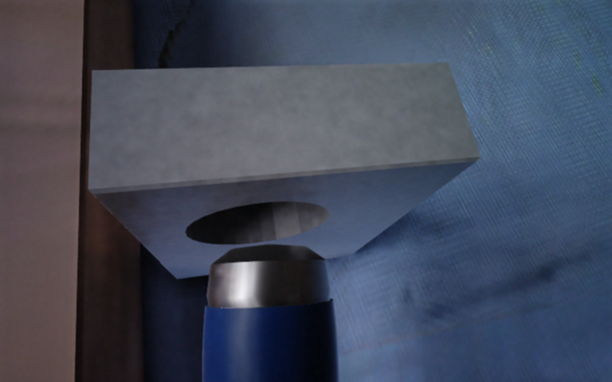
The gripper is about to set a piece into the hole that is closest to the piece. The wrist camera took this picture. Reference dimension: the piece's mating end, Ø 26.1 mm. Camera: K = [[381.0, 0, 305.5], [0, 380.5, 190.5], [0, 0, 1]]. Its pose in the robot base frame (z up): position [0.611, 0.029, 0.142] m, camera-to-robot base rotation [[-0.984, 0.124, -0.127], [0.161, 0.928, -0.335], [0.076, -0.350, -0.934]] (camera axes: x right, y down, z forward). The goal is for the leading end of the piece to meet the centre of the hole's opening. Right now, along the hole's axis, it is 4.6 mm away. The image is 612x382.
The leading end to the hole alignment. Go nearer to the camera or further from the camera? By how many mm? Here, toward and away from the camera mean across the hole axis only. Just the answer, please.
1.5 mm further
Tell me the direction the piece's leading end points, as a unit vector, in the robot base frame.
[-0.11, -0.98, 0.14]
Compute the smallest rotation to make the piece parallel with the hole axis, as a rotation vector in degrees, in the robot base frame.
[8, 0, 6]
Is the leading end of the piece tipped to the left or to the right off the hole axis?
Right
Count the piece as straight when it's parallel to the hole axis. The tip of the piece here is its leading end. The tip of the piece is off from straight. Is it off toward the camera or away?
toward
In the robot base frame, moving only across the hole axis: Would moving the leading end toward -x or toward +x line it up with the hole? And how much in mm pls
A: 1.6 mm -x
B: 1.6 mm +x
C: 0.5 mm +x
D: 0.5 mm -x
B
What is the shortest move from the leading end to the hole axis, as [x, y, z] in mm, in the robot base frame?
[1.6, 0.0, -1.5]
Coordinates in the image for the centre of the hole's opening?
[259, 226]
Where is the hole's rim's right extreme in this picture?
[328, 216]
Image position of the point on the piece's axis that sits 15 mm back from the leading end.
[270, 317]
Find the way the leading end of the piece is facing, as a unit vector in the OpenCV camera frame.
[-0.04, -0.98, 0.21]
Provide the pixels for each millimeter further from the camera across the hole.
1.2
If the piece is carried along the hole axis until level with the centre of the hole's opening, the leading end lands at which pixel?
[266, 223]
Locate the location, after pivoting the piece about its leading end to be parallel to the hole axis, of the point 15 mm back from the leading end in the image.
[278, 316]
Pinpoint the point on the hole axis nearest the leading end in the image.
[262, 246]
